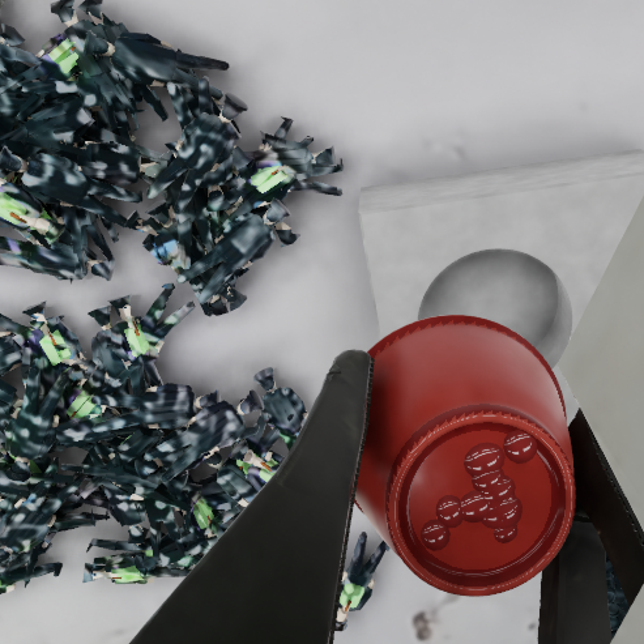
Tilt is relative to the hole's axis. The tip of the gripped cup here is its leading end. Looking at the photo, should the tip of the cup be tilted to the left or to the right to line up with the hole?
To the right.
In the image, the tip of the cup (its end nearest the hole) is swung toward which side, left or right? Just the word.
left
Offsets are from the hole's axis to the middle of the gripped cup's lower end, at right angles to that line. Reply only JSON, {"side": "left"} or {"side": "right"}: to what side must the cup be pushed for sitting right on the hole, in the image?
{"side": "right"}
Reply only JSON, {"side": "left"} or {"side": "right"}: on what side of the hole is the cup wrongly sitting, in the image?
{"side": "left"}
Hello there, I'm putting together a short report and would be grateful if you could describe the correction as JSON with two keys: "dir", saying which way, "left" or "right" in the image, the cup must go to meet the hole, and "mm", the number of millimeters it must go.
{"dir": "right", "mm": 14.7}
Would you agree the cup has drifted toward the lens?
Yes
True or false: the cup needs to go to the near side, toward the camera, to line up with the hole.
False
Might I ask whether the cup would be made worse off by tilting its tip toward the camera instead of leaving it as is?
No
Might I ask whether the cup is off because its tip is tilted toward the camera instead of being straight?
No
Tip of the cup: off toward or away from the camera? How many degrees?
Away, 8.9°
